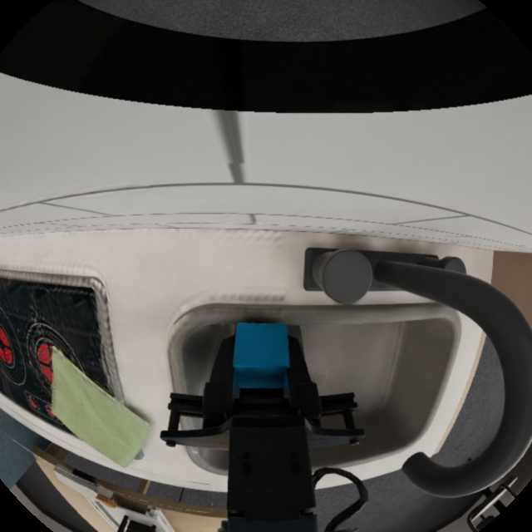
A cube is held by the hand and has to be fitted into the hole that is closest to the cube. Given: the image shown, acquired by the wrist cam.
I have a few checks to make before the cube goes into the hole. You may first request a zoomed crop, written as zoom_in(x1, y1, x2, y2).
zoom_in(180, 310, 330, 460)
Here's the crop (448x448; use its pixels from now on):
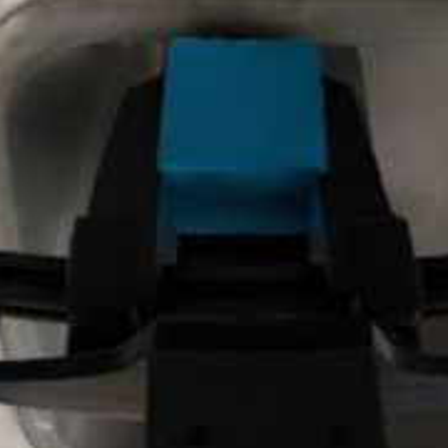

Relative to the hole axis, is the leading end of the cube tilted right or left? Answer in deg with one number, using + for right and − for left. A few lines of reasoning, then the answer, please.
Leading end at [239, 173]
20 mm back along its center line: [243, 127]
If it were straight, that would be at [245, 119]
The difference has a component of 0.2 px left
At about 5.05 px/mm, that's 0.2 / 5.05 = 0.0 mm
Its rear end leans asin(0.0 / 20) = 0° that way
=> 0

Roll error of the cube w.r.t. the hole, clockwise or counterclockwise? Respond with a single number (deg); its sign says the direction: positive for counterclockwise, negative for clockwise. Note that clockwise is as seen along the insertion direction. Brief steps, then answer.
Across its leading end, its midline runs from [170, 170] to [308, 174]
Matched to the hole, that would run from [170, 169] to [308, 175]
So it's rolled about 1° counterclockwise
=> 1

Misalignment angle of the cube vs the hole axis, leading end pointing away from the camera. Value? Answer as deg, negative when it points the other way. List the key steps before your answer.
Leading end at [239, 173]
20 mm back along its center line: [243, 127]
If it were straight, that would be at [245, 119]
The difference has a component of 7.9 px toward the camera
At about 3.93 px/mm, that's 7.9 / 3.93 = 2.0 mm
Its rear end leans asin(2.0 / 20) = 6° that way, so its leading end points away from the camera
=> 6
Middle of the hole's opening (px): [268, 190]
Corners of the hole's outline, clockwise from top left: [197, 126], [337, 133], [348, 257], [187, 252]
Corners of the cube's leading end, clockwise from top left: [175, 112], [305, 117], [311, 237], [165, 233]
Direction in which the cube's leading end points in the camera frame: [-0.06, 0.79, 0.61]
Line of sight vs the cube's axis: 28°
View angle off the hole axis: 32°
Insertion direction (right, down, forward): [-0.08, 0.85, 0.53]
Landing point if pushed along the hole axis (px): [237, 188]
